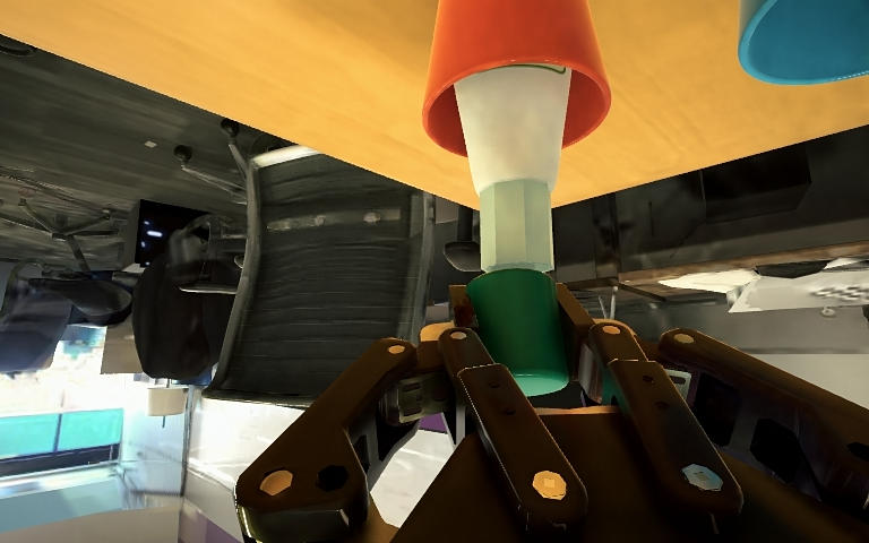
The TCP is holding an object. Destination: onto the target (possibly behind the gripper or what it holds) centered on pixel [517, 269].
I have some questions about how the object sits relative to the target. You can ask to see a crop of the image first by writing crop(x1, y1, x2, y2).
crop(400, 240, 610, 450)
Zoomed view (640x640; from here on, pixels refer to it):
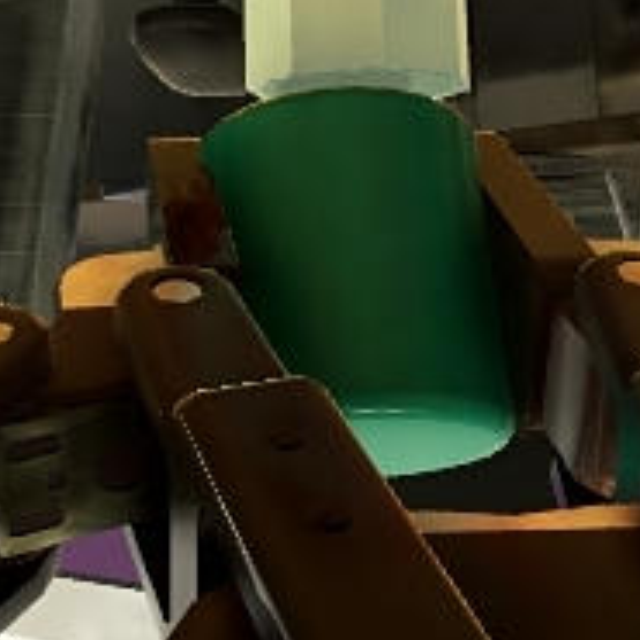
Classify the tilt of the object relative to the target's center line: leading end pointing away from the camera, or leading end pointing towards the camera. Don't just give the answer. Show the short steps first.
If it were straight, the object would be seen about 81° from end-on
It's seen about 65° from end-on
Its back end leans 81 - 65 = 16° towards the camera, so its leading end points away from the camera
Answer: Away
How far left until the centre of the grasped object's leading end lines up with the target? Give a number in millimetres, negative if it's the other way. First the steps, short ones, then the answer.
Leading end at (332, 144), target at (357, 89)
Gap along the axis ≈ 8.1 mm
Pushed straight on, it lands at (329, 81)
Its miss has a component of 27.6 px left
Scale that way ≈ 7.9 px/mm
Offset = 27.6 / 7.9 = 3.5 mm
Answer: -3.5
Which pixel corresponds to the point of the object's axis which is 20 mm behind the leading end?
(347, 296)
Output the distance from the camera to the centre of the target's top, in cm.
17.4 cm
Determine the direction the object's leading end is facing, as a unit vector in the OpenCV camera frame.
[-0.01, -0.88, 0.47]
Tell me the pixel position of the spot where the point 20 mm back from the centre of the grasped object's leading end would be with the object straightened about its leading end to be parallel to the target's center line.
(337, 305)
